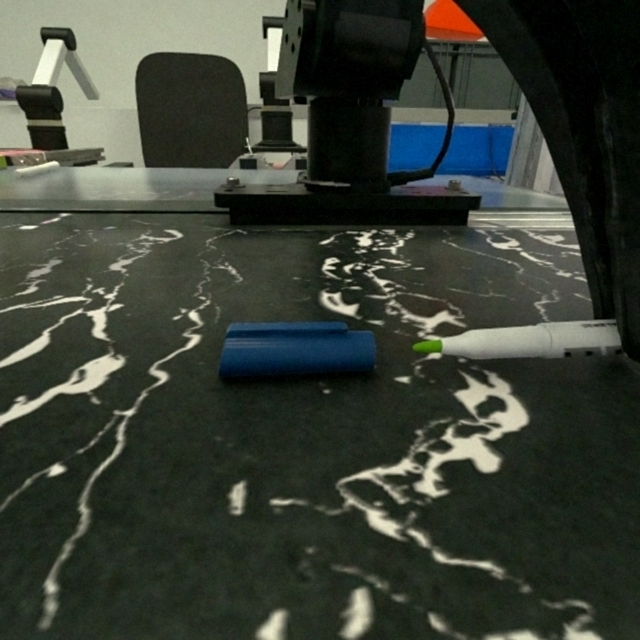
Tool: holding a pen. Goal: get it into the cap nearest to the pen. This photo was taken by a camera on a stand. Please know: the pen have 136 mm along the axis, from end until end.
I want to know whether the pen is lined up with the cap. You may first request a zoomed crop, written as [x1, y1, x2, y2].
[310, 250, 530, 470]
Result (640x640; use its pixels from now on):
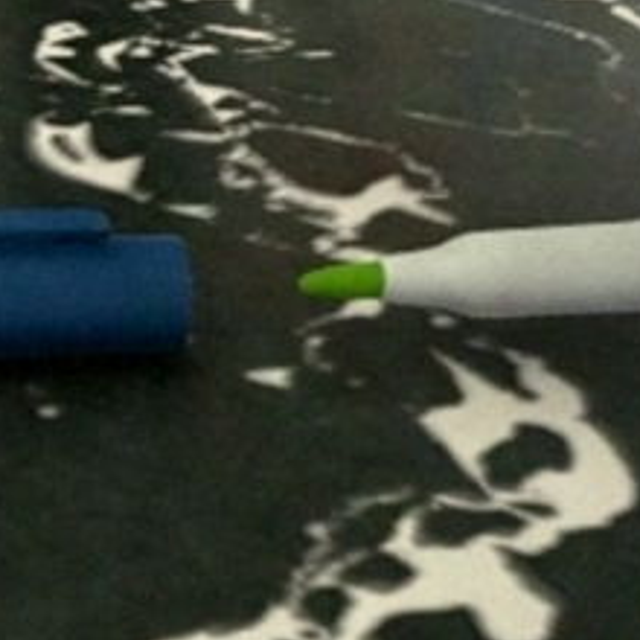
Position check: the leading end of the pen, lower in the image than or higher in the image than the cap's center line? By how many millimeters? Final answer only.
0.4 mm higher
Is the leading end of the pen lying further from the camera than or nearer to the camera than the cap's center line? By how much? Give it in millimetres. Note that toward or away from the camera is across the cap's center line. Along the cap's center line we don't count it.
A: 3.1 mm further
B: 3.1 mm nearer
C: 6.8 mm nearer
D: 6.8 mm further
B
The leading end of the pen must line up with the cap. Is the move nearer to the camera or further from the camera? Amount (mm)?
3.1 mm further
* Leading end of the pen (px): (299, 284)
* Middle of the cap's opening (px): (178, 292)
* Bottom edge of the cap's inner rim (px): (180, 341)
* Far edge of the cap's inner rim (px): (168, 292)
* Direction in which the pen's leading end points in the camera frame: [-0.99, 0.05, -0.10]
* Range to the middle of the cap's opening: 12.0 cm
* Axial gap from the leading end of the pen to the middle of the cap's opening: 10.8 mm
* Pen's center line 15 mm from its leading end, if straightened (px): (453, 280)
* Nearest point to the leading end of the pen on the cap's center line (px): (289, 289)
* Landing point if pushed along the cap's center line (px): (185, 287)
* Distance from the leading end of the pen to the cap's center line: 3.1 mm
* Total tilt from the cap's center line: 2 deg
